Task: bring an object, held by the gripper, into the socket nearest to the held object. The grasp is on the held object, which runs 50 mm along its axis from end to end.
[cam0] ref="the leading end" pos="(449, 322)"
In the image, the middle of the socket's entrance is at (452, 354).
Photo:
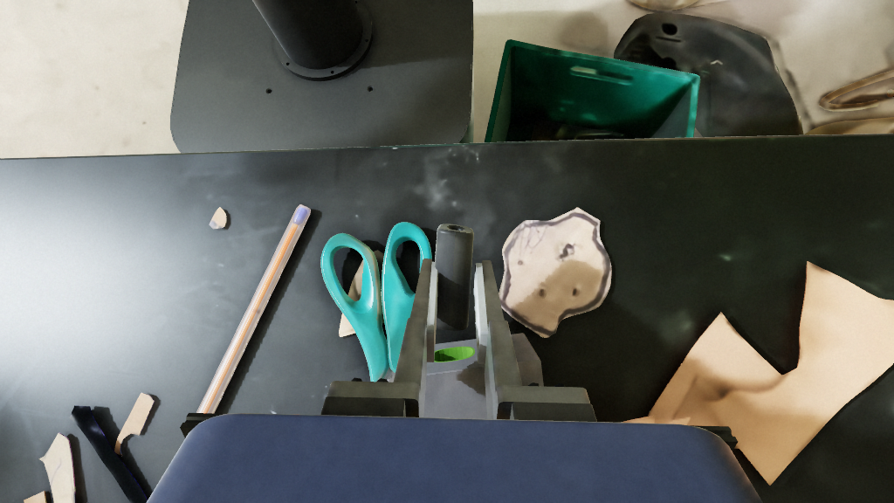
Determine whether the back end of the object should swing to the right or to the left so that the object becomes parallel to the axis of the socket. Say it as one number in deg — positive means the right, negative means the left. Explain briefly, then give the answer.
Leading end at (449, 322)
30 mm back along its center line: (453, 266)
If it were straight, that would be at (441, 263)
The difference has a component of 11.5 px to the right
At about 2.08 px/mm, that's 11.5 / 2.08 = 5.5 mm
Its back end leans asin(5.5 / 30) = 11° that way, so its leading end points to the left
Answer: -11
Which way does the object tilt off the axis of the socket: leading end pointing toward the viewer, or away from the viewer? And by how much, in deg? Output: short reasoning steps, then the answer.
If it were straight, the object would be seen about 75° from end-on
It's seen about 62° from end-on
Its back end leans 75 - 62 = 13° toward the viewer, so its leading end points away from the viewer
Answer: Away, 13°
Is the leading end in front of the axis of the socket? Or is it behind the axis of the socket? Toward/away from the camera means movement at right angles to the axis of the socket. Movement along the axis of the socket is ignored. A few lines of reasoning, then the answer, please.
Leading end at (449, 322), socket at (452, 354)
Gap along the axis ≈ 14.0 mm
Pushed straight in, it lands at (453, 350)
Its miss has a component of 3.7 px away from the viewer
Scale that way ≈ 0.66 px/mm
Offset = 3.7 / 0.66 = 5.6 mm
Answer: Behind
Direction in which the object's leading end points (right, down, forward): [-0.07, 0.94, 0.33]
